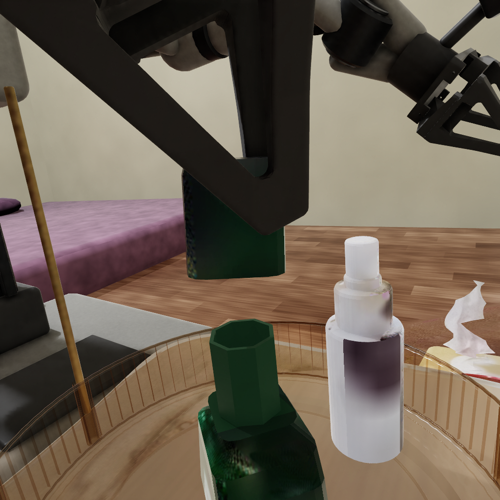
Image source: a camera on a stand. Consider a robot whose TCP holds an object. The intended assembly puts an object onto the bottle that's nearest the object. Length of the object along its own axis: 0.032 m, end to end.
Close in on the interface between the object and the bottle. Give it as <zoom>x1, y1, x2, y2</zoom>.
<zoom>70, 140, 350, 420</zoom>
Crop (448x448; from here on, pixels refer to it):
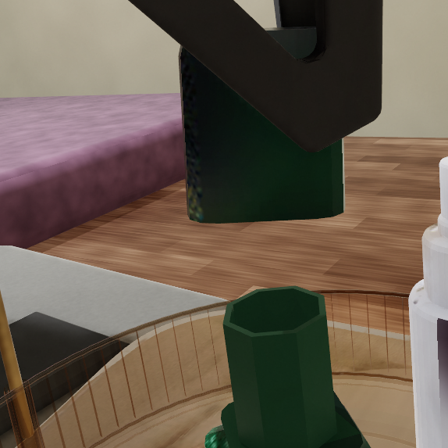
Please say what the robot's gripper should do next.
Tilt the object's tail end 4° to the left, pivoting on its bottom. Move the object 8 mm away from the viewer. Then push it straight on.
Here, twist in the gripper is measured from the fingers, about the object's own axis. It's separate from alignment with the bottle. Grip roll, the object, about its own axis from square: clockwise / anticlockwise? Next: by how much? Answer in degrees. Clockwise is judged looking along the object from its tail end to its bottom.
Clockwise, 9°
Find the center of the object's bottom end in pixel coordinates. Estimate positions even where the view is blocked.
[265, 197]
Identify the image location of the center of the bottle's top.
[274, 309]
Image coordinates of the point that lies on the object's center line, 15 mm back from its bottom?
[262, 121]
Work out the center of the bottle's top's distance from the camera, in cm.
14.0 cm
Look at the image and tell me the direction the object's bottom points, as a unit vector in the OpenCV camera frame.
[0.03, 0.97, 0.25]
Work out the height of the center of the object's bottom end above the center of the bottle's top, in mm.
28 mm
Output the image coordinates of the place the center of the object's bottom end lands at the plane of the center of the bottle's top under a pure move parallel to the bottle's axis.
[280, 326]
